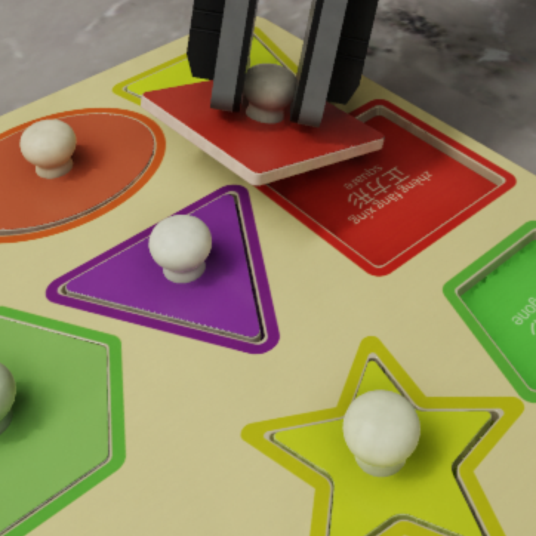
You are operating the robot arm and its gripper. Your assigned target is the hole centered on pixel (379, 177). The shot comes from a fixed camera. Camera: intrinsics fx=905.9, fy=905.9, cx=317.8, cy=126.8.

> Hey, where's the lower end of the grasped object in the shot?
(262, 127)
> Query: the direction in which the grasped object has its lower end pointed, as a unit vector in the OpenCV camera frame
[-0.19, 0.89, 0.42]
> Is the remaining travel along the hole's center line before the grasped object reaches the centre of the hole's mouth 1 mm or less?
No
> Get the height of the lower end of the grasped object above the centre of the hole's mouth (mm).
13 mm
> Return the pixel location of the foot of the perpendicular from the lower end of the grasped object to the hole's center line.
(380, 134)
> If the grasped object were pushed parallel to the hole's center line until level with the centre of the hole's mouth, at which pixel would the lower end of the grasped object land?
(265, 169)
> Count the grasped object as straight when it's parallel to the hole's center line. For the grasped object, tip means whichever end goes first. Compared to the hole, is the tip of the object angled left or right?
Left.
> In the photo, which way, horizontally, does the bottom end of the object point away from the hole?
Left
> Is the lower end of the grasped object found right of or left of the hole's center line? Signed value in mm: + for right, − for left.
-28
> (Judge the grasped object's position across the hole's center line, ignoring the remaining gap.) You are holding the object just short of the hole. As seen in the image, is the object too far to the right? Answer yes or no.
No
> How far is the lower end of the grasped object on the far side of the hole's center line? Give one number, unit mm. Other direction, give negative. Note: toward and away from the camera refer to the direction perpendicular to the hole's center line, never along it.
4
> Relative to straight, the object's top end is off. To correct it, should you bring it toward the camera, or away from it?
toward
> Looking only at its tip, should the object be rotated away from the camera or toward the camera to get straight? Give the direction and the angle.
Away from the camera, 12°
